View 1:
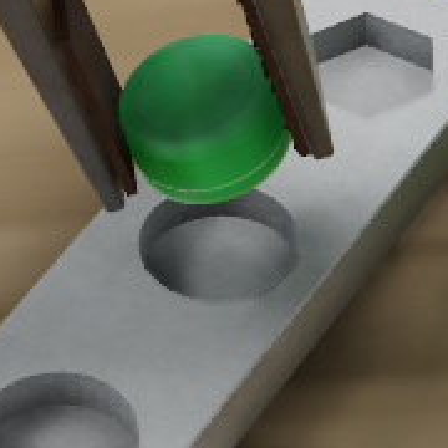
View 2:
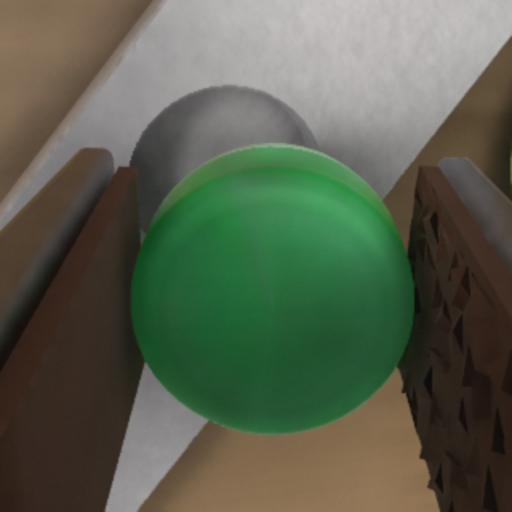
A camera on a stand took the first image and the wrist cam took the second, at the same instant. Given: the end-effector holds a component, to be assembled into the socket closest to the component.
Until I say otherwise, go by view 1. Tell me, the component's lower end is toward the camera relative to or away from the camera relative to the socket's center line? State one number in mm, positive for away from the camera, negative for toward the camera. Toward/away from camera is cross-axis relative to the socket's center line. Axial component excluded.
-2.6
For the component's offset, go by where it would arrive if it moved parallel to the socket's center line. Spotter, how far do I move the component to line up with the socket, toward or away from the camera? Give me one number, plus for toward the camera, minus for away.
-2.6 mm
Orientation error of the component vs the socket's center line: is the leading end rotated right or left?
right
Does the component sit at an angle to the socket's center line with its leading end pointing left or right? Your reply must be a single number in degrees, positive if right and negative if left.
14
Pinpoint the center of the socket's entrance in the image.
[218, 241]
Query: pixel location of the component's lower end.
[215, 143]
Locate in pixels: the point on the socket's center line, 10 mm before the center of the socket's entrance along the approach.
[217, 204]
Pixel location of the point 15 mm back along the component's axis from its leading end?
[193, 89]
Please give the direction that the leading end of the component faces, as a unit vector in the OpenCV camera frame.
[0.31, 0.69, 0.66]
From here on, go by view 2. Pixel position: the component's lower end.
[272, 263]
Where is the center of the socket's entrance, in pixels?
[228, 187]
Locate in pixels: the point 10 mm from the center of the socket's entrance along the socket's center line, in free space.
[241, 203]
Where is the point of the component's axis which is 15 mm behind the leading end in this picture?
[272, 312]
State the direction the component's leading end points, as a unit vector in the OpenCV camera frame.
[-0.01, -0.28, 0.96]
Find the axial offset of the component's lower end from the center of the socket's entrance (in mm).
29.0 mm
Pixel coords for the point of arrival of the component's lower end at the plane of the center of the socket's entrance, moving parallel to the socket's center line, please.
[228, 203]
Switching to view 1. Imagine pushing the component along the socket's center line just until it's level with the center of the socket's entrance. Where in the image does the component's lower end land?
[220, 251]
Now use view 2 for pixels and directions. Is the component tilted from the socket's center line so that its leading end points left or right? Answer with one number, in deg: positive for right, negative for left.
14
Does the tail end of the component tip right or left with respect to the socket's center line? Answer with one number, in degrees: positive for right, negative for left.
-14
